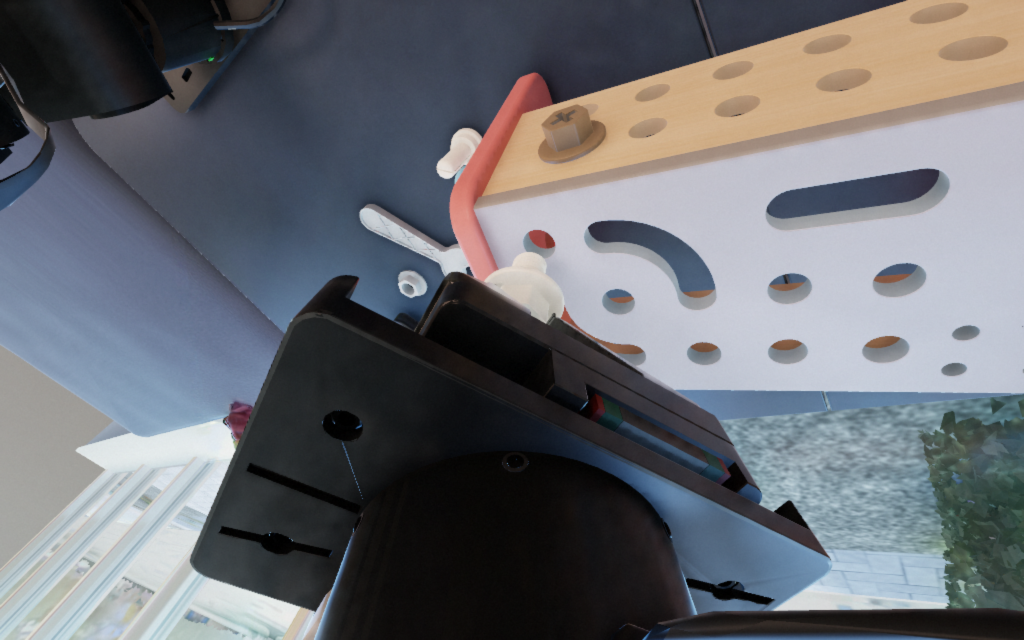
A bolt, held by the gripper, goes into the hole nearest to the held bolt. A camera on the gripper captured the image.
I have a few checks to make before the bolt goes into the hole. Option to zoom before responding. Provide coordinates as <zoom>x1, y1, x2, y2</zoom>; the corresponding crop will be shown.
<zoom>450, 200, 590, 340</zoom>
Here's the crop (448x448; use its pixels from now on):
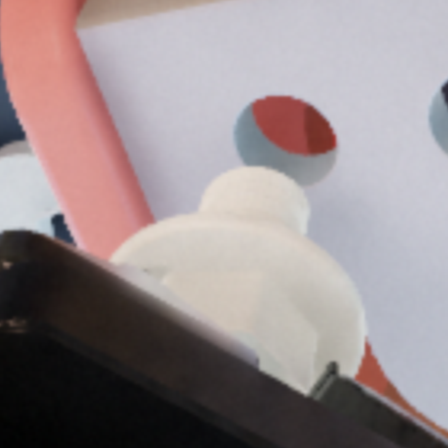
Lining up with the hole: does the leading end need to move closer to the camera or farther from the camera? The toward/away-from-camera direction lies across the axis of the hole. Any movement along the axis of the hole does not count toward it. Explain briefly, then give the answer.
Leading end at [260, 201], hole at [285, 143]
Gap along the axis ≈ 18.3 mm
Pushed straight in, it lands at [295, 129]
Its miss has a component of 17.3 px closer to the camera
Scale that way ≈ 5.78 px/mm
Offset = 17.3 / 5.78 = 3.0 mm
Answer: Farther
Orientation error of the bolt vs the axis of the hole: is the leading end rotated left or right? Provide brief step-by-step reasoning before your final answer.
Leading end at [260, 201]
20 mm back along its center line: [239, 295]
If it were straight, that would be at [216, 292]
The difference has a component of 22.4 px right
At about 8.1 px/mm, that's 22.4 / 8.1 = 2.8 mm
Its tail end leans asin(2.8 / 20) = 8° that way, so its leading end points left
Answer: Left
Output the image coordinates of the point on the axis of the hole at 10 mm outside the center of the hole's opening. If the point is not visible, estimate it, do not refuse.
[266, 181]
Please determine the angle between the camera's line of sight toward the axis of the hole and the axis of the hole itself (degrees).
36
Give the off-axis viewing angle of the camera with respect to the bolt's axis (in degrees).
36
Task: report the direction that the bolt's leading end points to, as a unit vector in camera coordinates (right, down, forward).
[0.16, -0.67, 0.72]
